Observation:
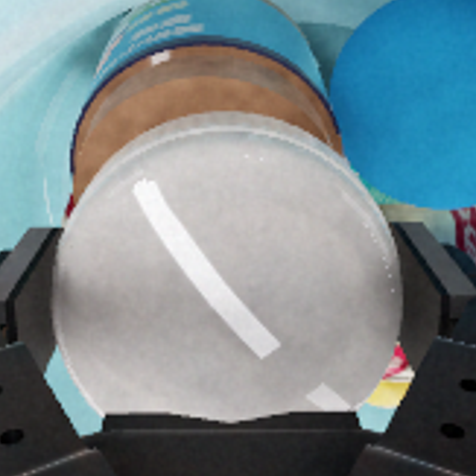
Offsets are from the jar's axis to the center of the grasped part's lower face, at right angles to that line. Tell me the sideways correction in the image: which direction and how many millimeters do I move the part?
Left, 4.0 mm
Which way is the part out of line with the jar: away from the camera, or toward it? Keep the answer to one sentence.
It is out of line away from the camera.
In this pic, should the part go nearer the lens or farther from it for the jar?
Nearer
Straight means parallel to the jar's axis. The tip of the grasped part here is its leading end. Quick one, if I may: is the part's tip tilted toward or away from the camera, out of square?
Away
